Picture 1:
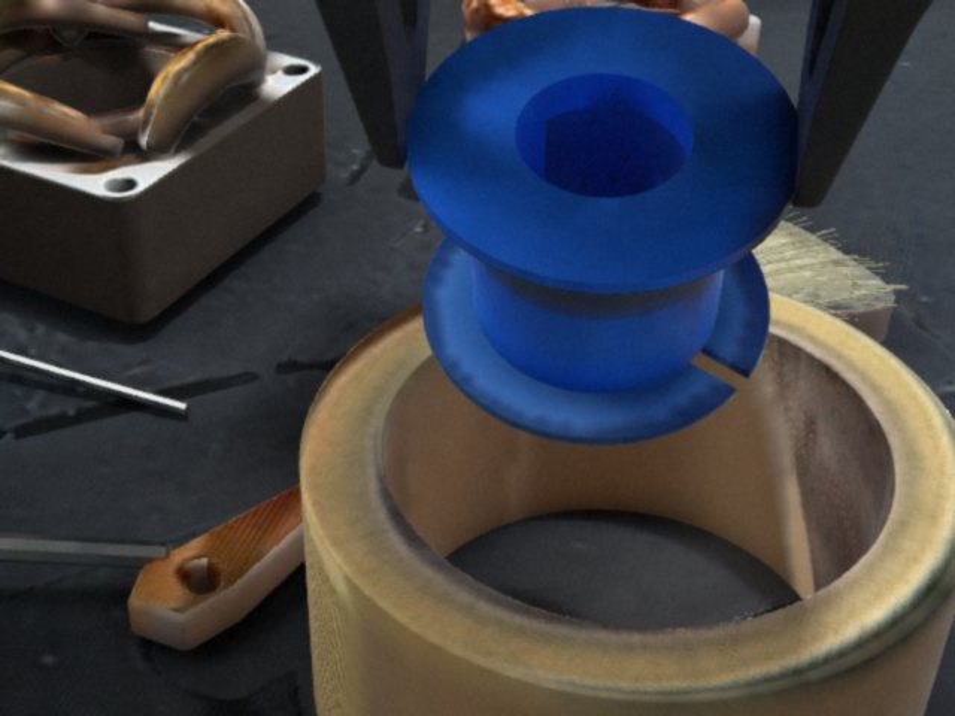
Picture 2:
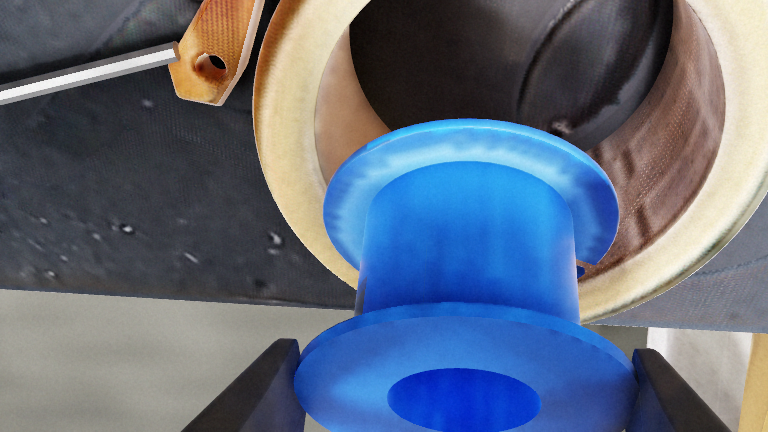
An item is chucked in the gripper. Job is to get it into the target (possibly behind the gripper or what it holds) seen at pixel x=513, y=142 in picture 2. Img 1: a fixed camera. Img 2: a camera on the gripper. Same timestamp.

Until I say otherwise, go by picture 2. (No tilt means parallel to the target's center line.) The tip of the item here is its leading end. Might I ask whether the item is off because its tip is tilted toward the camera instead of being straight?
Yes
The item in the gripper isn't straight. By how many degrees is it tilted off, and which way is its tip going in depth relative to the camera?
17°, tip toward the camera
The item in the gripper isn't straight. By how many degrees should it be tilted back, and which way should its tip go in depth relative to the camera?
17°, tip away from the camera
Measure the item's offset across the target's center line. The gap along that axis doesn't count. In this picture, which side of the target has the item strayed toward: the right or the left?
It has strayed toward the left.
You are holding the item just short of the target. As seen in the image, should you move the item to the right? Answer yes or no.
Yes
